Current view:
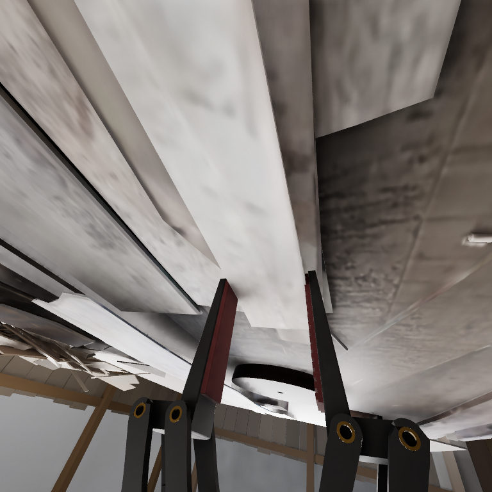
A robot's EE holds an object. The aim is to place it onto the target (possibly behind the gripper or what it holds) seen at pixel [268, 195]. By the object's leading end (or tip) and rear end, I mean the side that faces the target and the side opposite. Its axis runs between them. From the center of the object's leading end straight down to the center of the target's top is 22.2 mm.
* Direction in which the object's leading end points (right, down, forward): [0.21, -0.72, 0.66]
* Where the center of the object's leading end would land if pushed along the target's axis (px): (253, 205)

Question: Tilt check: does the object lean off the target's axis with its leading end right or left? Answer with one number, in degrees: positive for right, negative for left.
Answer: 1

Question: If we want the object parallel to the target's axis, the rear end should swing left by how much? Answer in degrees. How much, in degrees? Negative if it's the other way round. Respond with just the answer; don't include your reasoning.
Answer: -1
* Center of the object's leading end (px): (246, 231)

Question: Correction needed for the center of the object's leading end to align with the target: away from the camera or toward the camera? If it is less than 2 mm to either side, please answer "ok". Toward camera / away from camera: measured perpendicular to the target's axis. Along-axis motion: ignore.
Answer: Toward
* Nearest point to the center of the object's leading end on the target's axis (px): (263, 221)
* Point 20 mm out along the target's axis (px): (263, 219)

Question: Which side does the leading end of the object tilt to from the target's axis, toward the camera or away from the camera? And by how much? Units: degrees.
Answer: 1° away
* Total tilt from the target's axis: 2°
